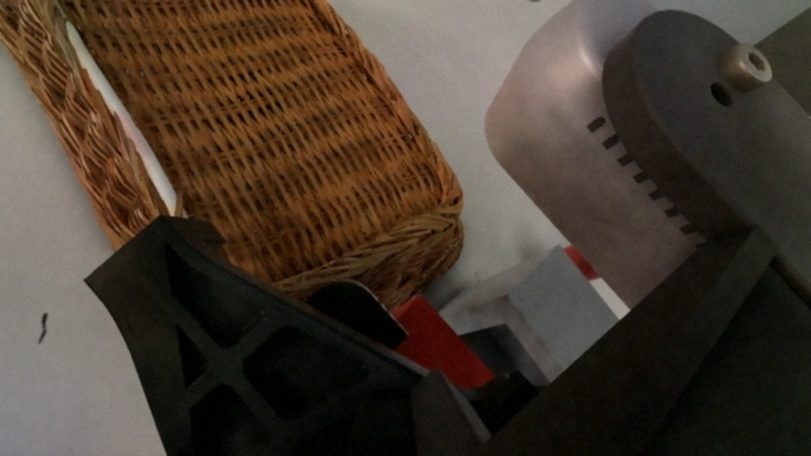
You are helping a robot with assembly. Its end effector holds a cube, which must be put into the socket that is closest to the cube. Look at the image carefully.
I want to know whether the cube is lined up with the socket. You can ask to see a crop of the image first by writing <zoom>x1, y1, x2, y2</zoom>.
<zoom>300, 76, 680, 456</zoom>
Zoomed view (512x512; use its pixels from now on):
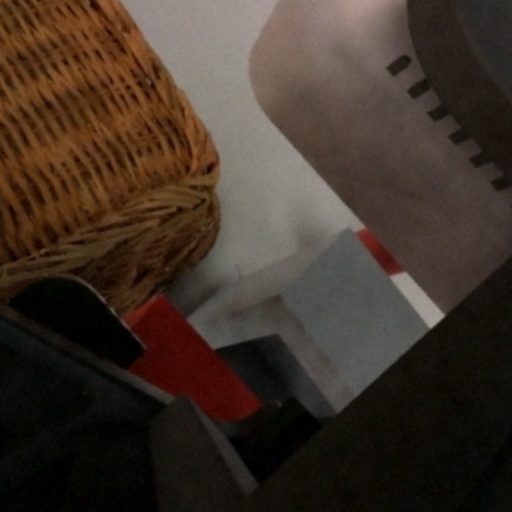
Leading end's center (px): [172, 368]
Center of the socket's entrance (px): [278, 398]
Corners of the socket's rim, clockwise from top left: [206, 351], [277, 332], [373, 461], [279, 452]
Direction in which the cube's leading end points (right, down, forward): [0.54, -0.47, 0.70]
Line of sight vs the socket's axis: 61°
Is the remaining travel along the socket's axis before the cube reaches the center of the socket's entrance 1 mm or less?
No
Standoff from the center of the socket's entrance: 28.9 mm
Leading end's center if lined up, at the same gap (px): [230, 454]
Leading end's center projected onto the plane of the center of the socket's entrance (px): [224, 320]
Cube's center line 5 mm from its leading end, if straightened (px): [162, 377]
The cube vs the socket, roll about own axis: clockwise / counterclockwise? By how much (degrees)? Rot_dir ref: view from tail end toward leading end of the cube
Clockwise, 1°
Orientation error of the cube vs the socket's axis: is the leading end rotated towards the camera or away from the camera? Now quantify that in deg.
Away, 10°
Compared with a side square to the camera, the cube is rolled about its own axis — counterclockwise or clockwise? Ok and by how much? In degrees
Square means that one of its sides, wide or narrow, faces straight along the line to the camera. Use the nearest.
Clockwise, 18°
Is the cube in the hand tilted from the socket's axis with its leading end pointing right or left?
Left
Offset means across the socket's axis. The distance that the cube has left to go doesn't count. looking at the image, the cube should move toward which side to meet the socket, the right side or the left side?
the right side
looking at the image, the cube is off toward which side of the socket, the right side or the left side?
the left side
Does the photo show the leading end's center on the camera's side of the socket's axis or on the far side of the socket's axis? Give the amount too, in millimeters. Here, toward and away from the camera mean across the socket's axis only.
Camera's side, 12.8 mm
